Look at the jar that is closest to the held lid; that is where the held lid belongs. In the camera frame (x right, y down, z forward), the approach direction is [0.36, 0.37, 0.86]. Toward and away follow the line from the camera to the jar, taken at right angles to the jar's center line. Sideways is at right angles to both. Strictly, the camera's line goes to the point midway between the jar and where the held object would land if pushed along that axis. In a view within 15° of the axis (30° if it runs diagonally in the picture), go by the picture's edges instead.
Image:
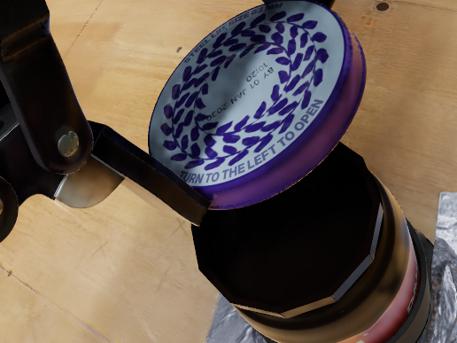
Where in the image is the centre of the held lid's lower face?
(256, 103)
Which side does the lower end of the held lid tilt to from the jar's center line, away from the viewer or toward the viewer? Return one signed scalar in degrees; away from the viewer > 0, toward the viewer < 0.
-11
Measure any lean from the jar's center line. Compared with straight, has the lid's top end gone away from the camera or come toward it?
Away
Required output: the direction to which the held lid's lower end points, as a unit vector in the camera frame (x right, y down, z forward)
[0.54, 0.43, 0.73]
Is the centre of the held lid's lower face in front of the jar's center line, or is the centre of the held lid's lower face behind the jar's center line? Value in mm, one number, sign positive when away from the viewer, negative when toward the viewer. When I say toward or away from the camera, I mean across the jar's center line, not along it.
18.7
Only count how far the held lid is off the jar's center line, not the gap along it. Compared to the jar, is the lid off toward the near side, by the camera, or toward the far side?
Toward the far side, 18.7 mm.
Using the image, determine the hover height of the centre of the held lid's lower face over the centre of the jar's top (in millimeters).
25.6
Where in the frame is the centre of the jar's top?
(280, 214)
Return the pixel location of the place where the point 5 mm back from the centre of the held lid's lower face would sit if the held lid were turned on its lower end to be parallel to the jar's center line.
(249, 93)
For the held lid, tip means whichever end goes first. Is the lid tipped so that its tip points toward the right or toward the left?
Its tip points toward the right.
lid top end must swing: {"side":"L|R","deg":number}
{"side":"R","deg":7}
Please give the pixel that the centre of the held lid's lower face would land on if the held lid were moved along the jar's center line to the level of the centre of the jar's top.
(284, 147)
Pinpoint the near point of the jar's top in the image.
(333, 293)
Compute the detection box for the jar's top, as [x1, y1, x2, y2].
[191, 129, 377, 311]
